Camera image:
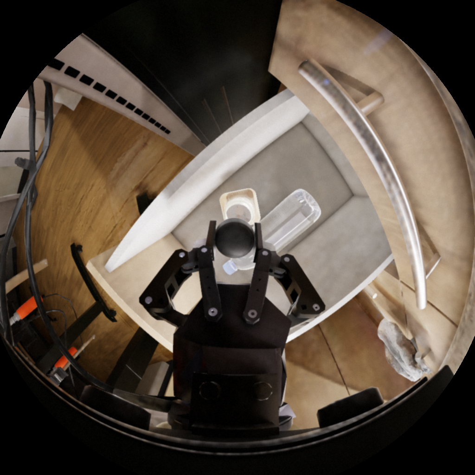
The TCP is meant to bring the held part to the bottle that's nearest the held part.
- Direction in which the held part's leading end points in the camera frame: [-0.01, -0.37, 0.93]
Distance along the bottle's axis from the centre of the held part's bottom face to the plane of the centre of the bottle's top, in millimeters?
Can't tell exactly from nearly end-on: about 20 to 42 mm. A look from the side would help.
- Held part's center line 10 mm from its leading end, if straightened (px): (234, 238)
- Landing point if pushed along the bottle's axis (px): (235, 229)
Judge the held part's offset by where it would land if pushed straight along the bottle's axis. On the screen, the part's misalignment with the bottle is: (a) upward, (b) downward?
(b) downward
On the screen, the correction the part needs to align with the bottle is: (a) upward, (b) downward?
(a) upward
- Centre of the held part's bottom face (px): (234, 235)
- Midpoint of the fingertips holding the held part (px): (234, 227)
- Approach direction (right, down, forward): [0.04, -0.27, 0.96]
